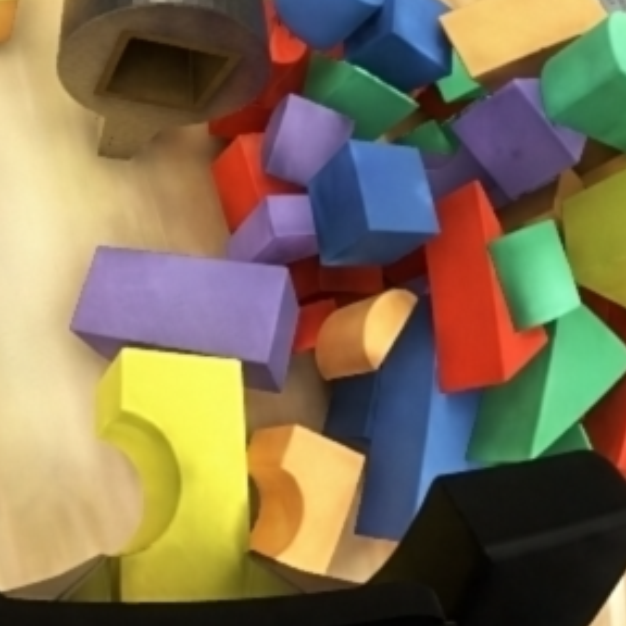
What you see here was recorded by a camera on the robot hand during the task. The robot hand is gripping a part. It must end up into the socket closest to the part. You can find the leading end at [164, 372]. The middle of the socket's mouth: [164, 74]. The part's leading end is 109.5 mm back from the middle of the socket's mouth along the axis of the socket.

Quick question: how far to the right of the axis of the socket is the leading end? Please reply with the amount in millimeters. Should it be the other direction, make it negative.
-0.5

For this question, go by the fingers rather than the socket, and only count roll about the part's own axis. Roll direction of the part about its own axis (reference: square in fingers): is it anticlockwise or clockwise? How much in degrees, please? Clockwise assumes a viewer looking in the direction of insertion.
19° clockwise

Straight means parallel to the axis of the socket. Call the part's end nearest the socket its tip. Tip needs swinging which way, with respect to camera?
Toward the camera.

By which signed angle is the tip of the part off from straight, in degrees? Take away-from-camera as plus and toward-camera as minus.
+13°

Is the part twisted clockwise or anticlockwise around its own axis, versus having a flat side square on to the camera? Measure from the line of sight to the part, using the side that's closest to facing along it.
Clockwise
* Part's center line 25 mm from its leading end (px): [165, 451]
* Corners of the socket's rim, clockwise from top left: [130, 36], [229, 57], [192, 107], [104, 91]
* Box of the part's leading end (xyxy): [95, 345, 242, 394]
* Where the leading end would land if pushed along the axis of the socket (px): [162, 74]
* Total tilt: 14°
